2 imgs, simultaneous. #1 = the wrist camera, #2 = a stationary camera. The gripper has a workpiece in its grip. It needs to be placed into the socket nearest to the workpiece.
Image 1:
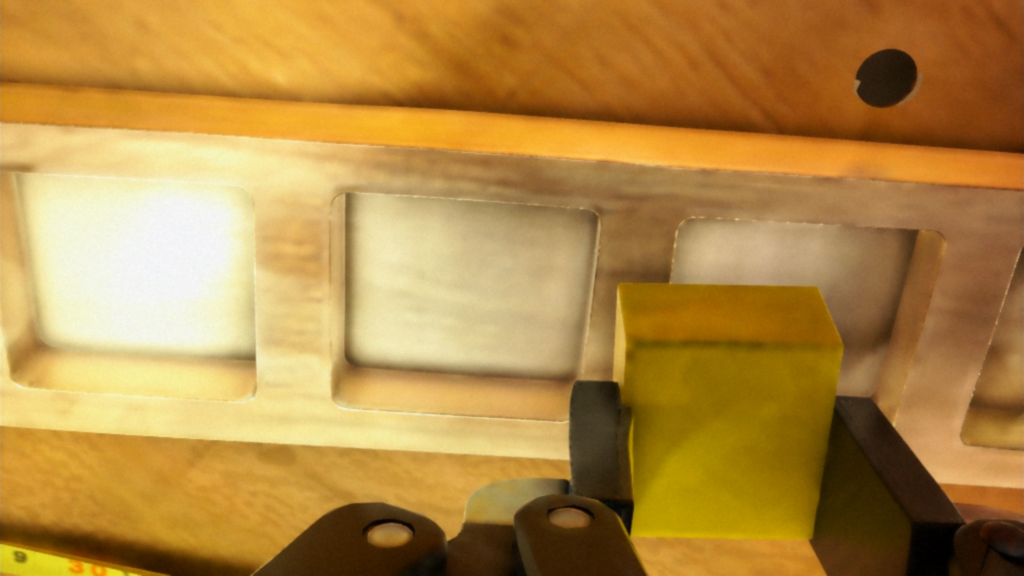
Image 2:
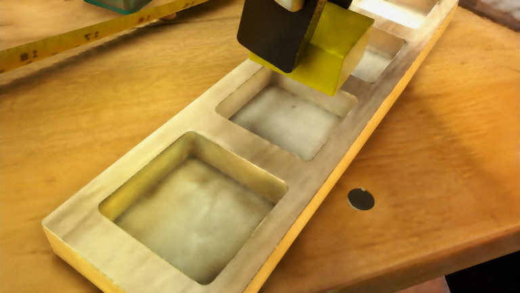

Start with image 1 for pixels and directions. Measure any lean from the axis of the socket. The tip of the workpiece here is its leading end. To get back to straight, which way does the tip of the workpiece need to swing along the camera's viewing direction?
Toward the camera
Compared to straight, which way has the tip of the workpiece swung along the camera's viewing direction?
Away from the camera
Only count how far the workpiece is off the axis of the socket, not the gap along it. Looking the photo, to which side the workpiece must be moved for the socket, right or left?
Right
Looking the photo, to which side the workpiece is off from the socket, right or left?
Left
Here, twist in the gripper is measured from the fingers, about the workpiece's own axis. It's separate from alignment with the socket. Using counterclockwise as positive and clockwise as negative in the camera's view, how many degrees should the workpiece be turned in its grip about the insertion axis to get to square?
-3°
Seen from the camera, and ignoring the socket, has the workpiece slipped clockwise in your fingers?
No
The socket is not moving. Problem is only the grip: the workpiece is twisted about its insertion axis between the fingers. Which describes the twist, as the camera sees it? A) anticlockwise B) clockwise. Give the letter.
A
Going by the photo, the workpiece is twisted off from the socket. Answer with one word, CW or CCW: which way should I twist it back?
CW
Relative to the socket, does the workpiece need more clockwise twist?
Yes.
